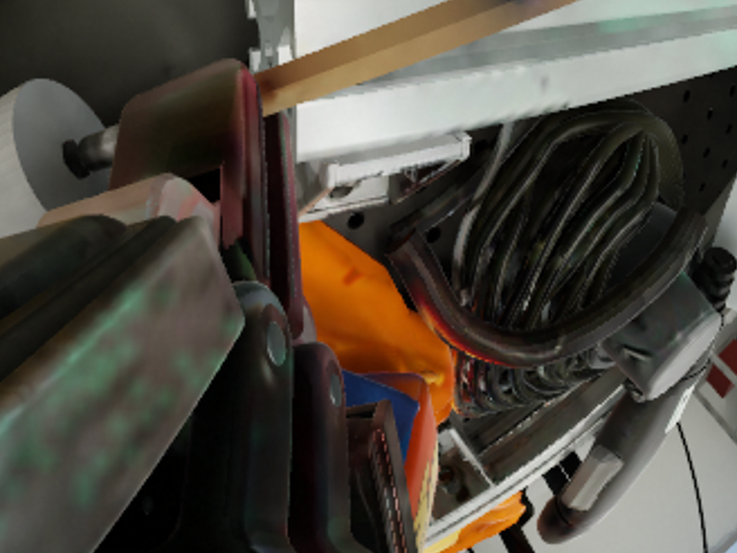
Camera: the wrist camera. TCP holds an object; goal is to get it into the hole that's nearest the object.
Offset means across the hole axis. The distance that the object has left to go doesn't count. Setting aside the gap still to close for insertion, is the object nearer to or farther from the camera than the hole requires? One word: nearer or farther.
farther
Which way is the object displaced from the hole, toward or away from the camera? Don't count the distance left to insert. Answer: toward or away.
away
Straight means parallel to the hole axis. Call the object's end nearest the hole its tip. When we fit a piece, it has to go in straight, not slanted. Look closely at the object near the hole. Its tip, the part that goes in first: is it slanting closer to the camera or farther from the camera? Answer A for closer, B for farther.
B
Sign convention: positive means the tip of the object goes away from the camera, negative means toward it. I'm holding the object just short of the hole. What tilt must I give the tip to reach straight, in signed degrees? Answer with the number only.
-7
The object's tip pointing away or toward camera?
away
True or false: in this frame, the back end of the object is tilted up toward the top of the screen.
False
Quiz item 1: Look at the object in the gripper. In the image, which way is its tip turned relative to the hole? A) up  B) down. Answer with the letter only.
A
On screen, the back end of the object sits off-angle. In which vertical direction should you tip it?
Up
